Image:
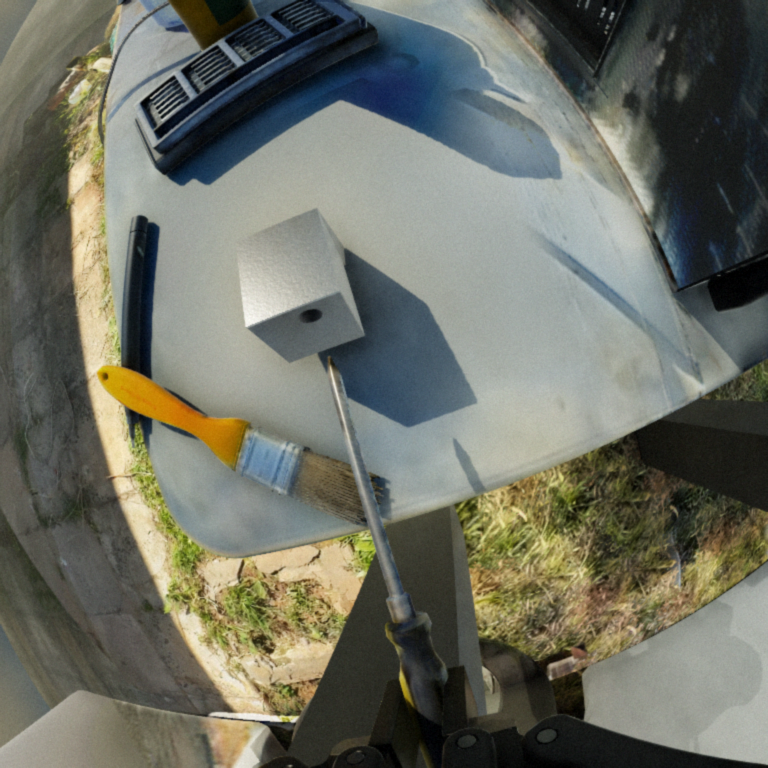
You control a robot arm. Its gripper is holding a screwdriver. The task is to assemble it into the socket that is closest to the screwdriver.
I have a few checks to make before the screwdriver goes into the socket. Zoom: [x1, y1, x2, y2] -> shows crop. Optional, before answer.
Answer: [250, 300, 420, 470]
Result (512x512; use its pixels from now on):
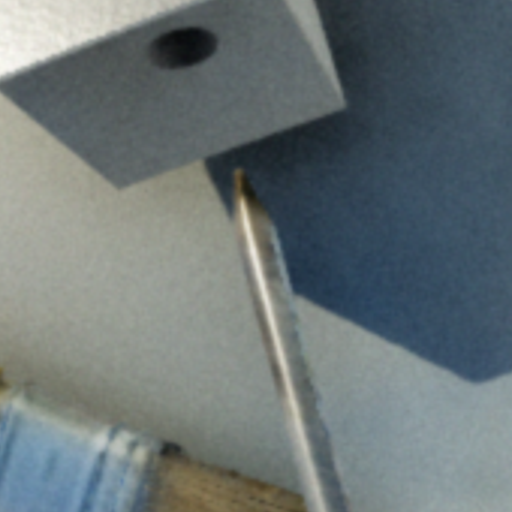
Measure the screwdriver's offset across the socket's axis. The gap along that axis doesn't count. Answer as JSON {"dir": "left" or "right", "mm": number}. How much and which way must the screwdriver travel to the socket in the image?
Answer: {"dir": "left", "mm": 3.1}
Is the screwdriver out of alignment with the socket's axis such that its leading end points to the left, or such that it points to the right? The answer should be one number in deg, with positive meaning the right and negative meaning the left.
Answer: +1
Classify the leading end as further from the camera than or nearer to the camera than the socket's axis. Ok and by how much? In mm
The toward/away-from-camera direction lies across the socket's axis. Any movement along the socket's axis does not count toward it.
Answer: further, 2.9 mm
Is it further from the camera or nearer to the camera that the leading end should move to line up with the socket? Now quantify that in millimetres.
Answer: nearer, 2.9 mm
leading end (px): [239, 170]
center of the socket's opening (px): [182, 48]
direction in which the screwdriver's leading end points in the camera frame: [-0.27, -0.92, 0.30]
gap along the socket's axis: 16.3 mm
